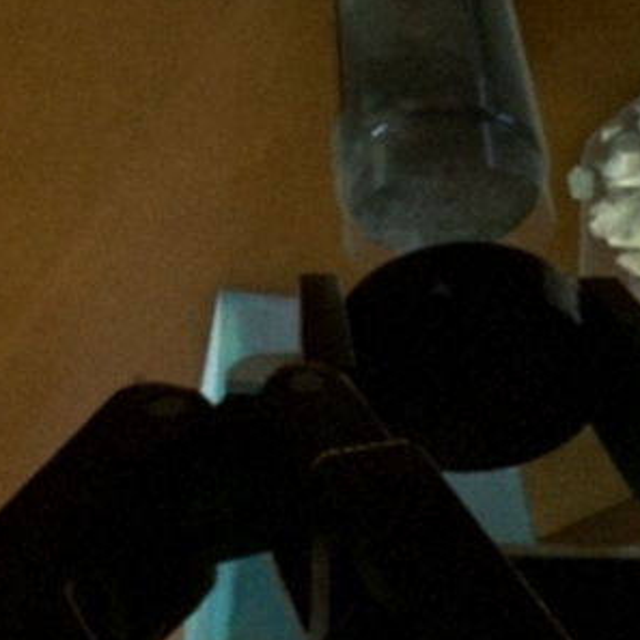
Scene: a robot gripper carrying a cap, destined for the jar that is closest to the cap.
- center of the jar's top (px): (443, 200)
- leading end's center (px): (459, 336)
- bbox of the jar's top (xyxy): [351, 136, 539, 255]
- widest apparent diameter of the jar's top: 190 px
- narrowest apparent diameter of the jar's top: 118 px
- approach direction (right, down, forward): [0.02, -0.77, 0.64]
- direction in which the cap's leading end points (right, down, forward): [0.07, -0.61, 0.79]
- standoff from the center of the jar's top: 30 mm
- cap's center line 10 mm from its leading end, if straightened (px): (467, 387)
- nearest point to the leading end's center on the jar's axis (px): (461, 329)
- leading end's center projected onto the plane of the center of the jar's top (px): (442, 207)

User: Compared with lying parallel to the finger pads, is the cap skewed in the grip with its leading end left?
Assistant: no

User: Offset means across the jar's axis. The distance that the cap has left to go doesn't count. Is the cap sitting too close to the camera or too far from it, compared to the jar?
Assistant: Too far

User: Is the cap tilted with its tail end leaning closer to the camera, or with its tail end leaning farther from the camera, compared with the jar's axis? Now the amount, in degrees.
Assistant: 12.7° closer

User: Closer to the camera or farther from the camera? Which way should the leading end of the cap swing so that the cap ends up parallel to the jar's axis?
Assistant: closer
